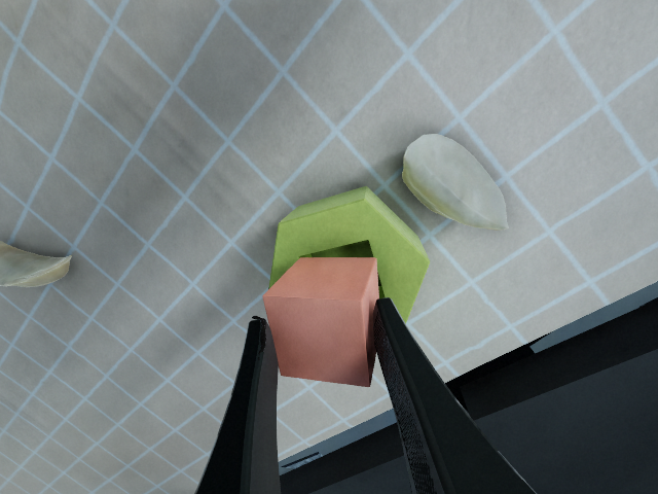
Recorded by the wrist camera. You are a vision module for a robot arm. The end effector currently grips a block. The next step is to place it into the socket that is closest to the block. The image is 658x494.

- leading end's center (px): (340, 292)
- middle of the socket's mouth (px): (342, 281)
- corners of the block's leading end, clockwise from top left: (299, 257), (376, 256), (381, 327), (310, 322)
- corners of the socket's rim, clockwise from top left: (297, 256), (368, 238), (387, 305), (320, 318)
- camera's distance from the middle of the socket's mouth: 13.7 cm
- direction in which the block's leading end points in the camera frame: [0.28, -0.35, 0.89]
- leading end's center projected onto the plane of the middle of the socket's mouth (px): (343, 281)
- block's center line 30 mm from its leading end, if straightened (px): (331, 335)
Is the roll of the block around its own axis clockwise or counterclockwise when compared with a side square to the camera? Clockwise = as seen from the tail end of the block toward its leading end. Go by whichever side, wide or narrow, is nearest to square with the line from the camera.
counterclockwise
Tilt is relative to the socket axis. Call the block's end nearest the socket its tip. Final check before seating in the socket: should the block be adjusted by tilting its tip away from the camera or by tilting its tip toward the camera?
It should be adjusted by tilting its tip 2° away from the camera.
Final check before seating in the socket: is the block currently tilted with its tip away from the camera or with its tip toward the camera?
It is tilted with its tip 2° toward the camera.
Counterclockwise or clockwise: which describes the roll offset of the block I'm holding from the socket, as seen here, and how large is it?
Clockwise, 11°.
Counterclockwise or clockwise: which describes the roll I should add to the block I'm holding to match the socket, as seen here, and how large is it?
Counterclockwise, 11°.
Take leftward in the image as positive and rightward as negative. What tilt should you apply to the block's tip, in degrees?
8°
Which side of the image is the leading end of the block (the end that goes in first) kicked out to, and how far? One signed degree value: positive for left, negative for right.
-8°
